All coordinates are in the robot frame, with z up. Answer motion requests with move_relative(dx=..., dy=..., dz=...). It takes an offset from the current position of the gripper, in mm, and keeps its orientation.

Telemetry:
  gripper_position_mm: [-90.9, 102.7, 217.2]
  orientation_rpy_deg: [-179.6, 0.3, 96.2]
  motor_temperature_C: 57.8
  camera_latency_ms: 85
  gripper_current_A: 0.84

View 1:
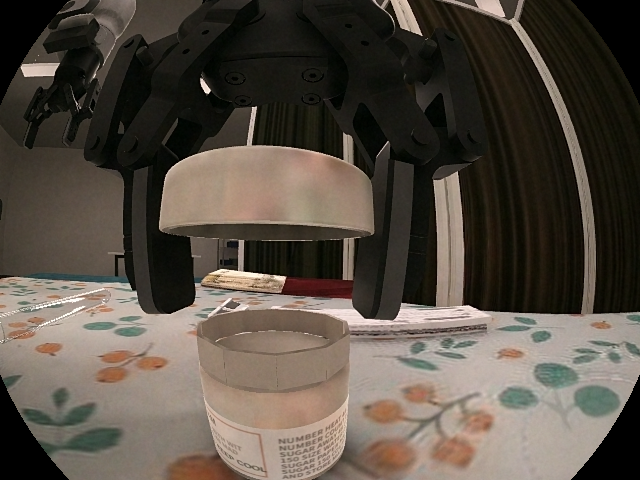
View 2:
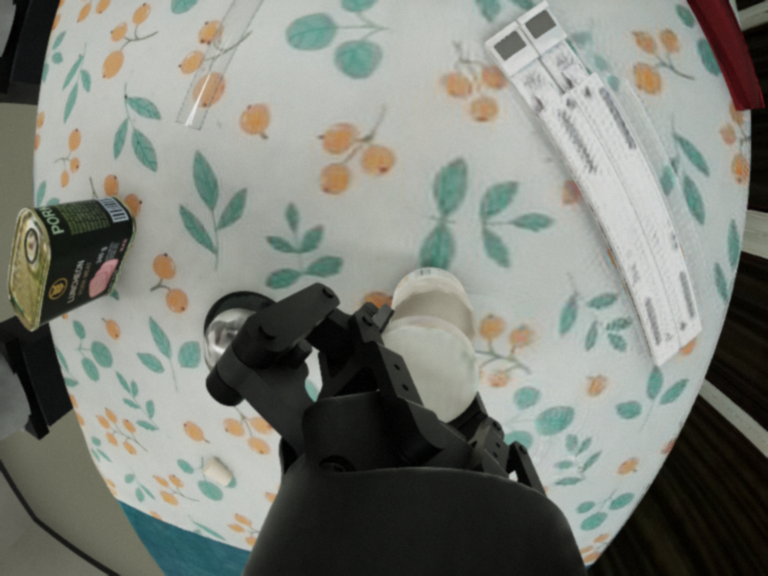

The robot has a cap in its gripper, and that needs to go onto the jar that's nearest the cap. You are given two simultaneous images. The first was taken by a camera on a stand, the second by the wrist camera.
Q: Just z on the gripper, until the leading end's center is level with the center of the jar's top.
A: move_relative(dx=0.0, dy=0.0, dz=-27.2)
